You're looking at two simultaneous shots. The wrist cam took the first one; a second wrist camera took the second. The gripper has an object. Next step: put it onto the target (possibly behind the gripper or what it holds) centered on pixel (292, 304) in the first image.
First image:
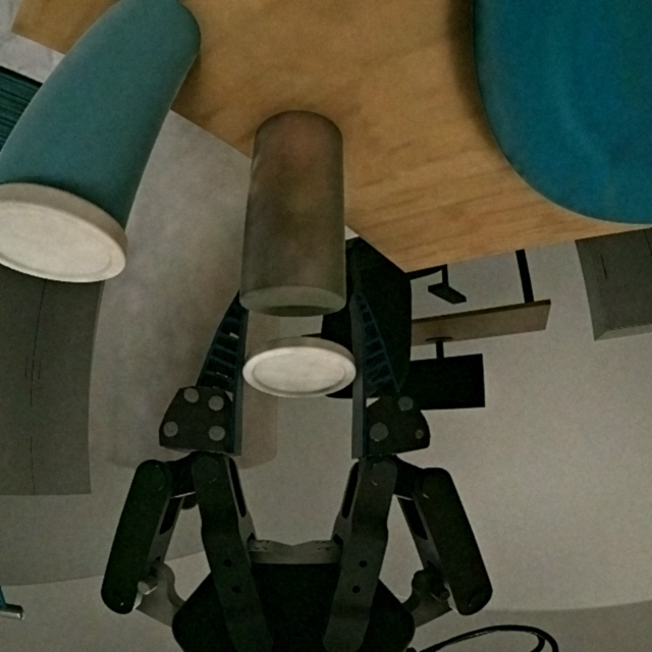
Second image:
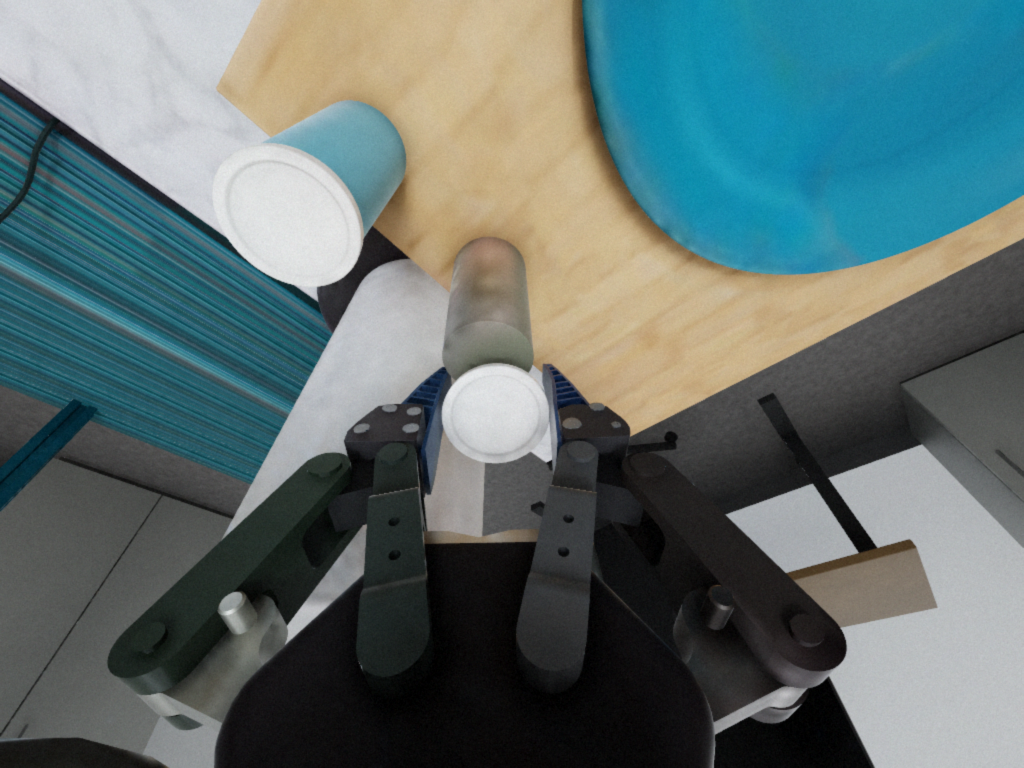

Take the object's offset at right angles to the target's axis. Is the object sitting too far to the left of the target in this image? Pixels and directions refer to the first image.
No
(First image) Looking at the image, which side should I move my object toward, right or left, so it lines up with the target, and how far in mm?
Left, 2.8 mm
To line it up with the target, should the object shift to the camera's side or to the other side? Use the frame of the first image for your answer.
the camera's side
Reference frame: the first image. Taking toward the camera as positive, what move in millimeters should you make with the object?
10.3 mm
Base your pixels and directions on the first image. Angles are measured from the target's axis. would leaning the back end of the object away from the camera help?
yes
